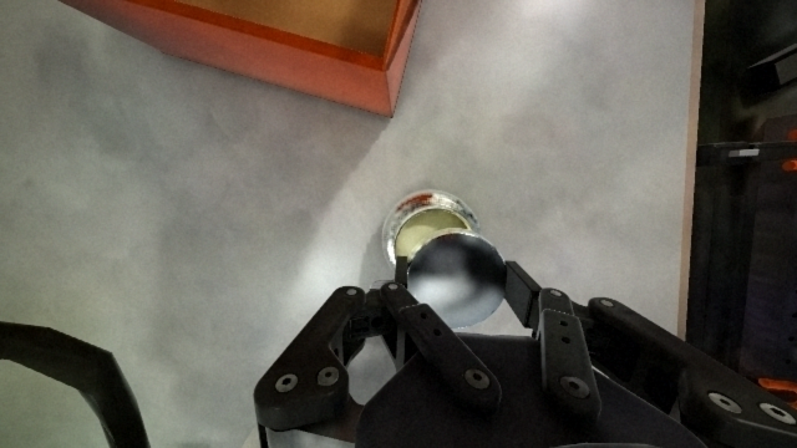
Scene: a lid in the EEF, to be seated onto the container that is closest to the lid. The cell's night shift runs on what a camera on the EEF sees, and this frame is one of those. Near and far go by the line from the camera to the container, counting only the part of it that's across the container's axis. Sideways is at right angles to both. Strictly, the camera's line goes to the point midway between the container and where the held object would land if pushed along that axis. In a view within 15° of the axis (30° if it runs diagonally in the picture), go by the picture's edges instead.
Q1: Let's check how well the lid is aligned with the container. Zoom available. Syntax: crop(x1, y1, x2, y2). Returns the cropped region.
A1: crop(290, 160, 520, 390)
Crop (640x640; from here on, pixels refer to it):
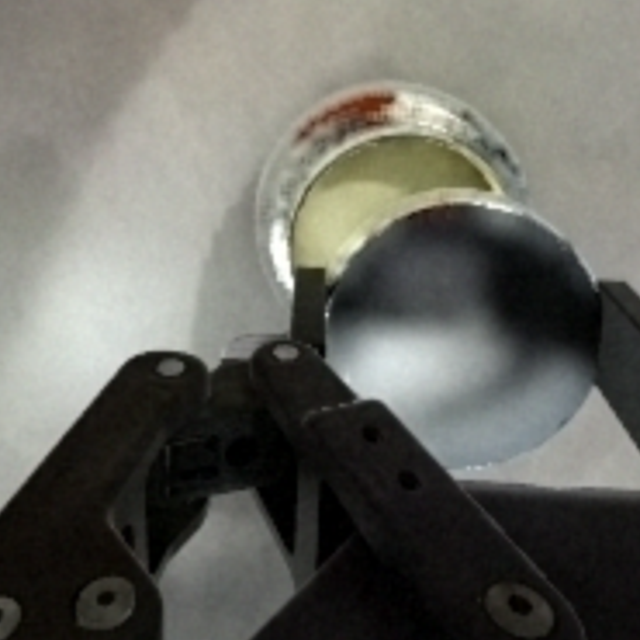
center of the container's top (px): [405, 250]
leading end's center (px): [451, 318]
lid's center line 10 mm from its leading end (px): [459, 335]
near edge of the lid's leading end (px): [391, 202]
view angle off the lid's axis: 23.8°
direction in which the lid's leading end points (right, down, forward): [0.03, -0.18, 0.98]
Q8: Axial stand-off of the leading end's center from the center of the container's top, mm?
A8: Hard to tell at this size: roughly 0 to 15 mm. A closer look would settle it.
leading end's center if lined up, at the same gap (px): [411, 264]
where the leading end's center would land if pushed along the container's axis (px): [442, 301]
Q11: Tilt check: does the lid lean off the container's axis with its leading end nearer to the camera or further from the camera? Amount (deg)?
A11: 0.1° nearer
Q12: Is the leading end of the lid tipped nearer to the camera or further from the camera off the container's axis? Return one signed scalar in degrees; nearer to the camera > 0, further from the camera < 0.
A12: 0.1
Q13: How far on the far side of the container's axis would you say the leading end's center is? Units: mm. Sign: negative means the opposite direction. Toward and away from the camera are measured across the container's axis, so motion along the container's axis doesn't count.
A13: 16.3
